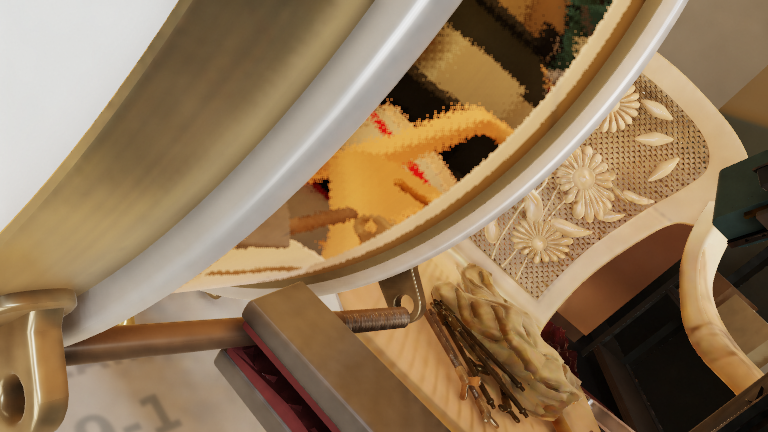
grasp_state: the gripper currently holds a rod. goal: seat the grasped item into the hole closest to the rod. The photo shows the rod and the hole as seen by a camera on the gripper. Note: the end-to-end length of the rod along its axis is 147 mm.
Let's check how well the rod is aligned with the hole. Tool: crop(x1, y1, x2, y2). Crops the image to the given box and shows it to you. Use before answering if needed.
crop(330, 240, 480, 390)
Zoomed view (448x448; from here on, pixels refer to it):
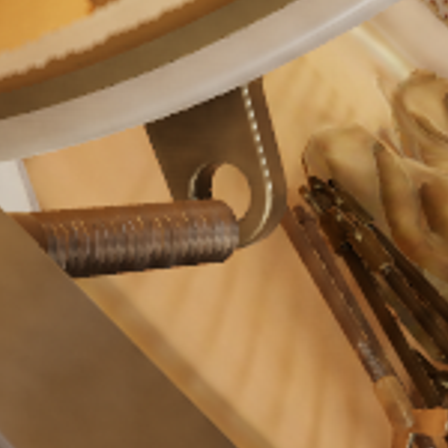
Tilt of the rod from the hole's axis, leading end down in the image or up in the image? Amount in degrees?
6° down
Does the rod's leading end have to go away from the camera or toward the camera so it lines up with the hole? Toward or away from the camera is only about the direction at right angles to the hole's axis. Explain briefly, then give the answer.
Leading end at [220, 230], hole at [221, 194]
Gap along the axis ≈ 12.0 mm
Pushed straight in, it lands at [272, 216]
Its miss has a component of 44.7 px toward the camera
Scale that way ≈ 8.22 px/mm
Offset = 44.7 / 8.22 = 5.4 mm
Answer: Away
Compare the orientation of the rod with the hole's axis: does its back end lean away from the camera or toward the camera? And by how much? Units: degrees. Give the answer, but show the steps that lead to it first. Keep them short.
If it were straight, the rod would be seen about 29° from end-on
It's seen about 42° from end-on
Its back end leans 42 - 29 = 13° away from the camera, so its leading end points toward the camera
Answer: 13° away
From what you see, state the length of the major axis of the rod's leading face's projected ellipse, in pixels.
65
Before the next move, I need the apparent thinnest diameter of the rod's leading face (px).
46
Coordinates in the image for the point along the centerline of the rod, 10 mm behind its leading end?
[150, 236]
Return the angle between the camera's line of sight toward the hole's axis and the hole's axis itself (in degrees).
28
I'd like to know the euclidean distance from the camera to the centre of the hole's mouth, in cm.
17.4 cm
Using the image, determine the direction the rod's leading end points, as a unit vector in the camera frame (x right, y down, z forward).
[0.70, 0.08, 0.71]
